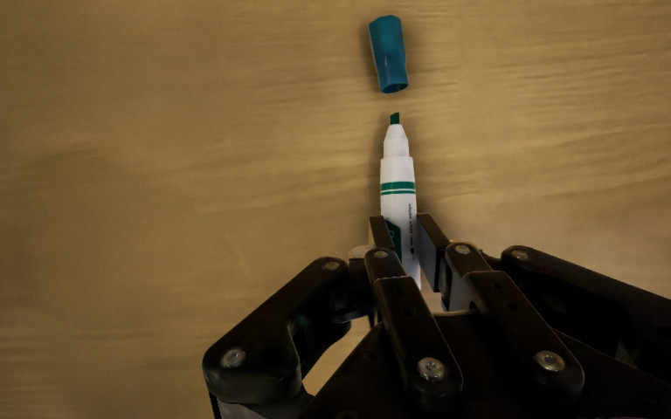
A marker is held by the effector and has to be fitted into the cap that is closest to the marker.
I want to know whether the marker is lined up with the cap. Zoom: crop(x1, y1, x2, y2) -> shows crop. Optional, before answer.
crop(330, 60, 440, 170)
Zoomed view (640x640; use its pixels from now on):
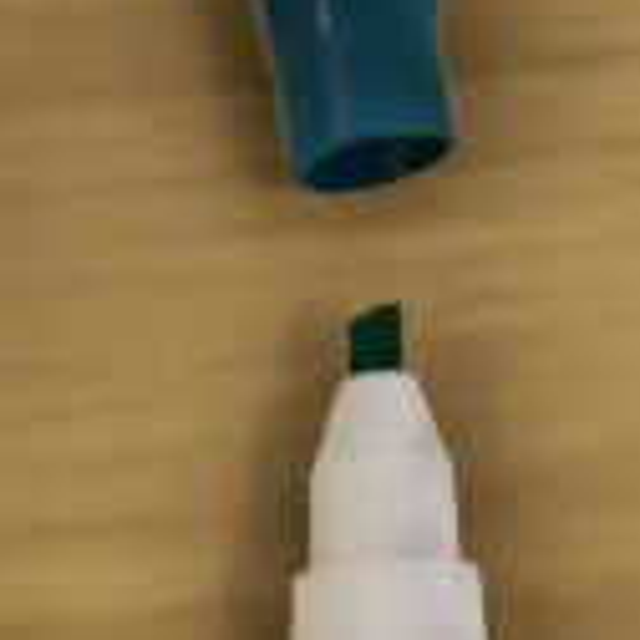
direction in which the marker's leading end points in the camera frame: [-0.03, -1.00, 0.06]

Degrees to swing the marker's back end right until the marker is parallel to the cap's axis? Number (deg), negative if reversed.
+7

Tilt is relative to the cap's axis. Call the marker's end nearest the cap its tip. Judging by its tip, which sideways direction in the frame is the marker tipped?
Right
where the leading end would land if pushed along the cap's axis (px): x=355, y=167
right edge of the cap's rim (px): x=449, y=145
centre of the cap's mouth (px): x=374, y=163
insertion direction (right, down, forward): [-0.17, -0.99, 0.00]

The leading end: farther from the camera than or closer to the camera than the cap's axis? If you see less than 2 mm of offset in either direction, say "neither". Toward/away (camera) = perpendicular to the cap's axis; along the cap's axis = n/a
neither
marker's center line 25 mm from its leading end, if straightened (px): x=426, y=582
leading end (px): x=378, y=300

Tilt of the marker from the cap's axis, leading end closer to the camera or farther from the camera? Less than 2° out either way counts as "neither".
farther

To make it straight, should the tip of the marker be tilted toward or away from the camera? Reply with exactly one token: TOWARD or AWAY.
TOWARD
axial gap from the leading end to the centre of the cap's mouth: 11.7 mm
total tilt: 9°
